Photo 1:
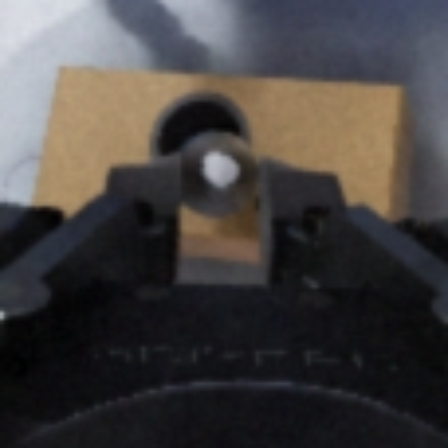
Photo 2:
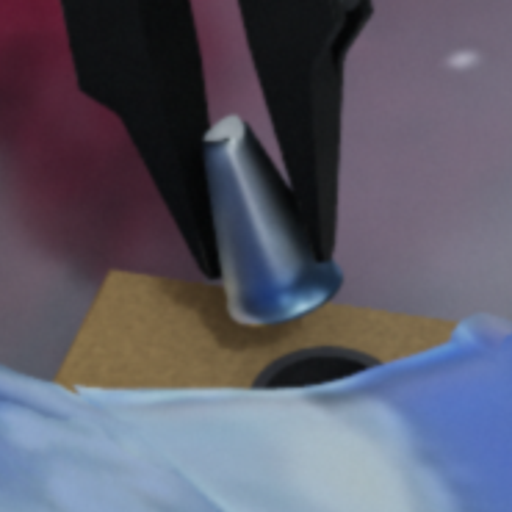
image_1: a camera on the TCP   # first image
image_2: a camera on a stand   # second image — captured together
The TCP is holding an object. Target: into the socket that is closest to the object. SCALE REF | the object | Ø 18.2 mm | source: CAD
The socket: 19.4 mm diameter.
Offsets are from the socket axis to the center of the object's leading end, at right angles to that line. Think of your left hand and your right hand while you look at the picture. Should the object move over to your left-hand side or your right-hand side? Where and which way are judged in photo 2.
It should move over to the right-hand side.
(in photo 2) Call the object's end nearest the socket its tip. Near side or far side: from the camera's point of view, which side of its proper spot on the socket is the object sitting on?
Far side
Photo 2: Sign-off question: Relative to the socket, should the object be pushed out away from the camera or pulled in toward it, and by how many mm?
In toward the camera, 12.3 mm
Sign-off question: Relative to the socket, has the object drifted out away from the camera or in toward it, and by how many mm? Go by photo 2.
Out away from the camera, 12.3 mm
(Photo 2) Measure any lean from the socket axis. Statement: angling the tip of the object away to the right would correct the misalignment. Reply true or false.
false
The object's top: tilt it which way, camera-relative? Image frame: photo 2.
Toward the camera.
